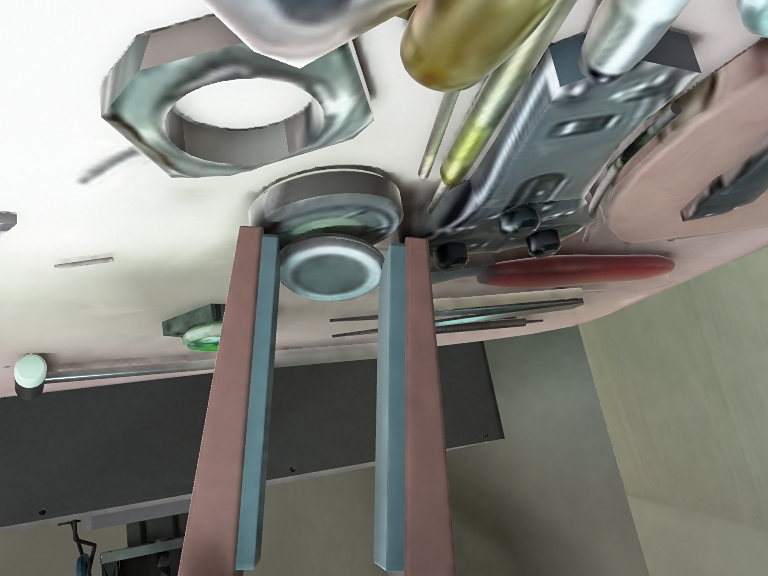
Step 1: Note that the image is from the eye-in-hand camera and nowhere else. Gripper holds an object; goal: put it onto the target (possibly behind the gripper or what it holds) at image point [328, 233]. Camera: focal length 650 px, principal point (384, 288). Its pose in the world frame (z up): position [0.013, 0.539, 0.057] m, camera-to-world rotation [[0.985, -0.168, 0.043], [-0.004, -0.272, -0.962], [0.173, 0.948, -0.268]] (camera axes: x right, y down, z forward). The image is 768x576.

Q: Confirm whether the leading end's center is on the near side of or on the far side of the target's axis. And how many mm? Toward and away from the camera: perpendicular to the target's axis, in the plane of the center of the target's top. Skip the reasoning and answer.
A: 6.6 mm to the far side

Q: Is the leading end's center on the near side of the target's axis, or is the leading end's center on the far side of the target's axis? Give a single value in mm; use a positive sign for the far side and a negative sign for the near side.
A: 6.6

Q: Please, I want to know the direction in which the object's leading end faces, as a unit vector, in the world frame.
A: [0.15, -0.29, -0.95]

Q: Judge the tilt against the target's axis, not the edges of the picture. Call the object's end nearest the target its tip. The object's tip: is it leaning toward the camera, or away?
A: away

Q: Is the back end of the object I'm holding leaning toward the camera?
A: Yes.

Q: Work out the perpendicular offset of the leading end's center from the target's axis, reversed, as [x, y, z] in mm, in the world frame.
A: [0.7, 6.5, 0.0]

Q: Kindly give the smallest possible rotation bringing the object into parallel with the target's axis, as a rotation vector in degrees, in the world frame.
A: [17, 9, 0]

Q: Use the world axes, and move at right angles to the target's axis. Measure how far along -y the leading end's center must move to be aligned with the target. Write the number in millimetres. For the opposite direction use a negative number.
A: -6.5

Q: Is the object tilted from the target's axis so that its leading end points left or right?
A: right

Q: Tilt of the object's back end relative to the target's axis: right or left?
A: left
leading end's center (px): (331, 263)
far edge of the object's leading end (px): (333, 292)
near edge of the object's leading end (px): (328, 229)
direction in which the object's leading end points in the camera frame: [-0.02, -0.84, 0.54]
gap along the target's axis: 4.6 mm
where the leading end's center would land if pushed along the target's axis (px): (328, 244)
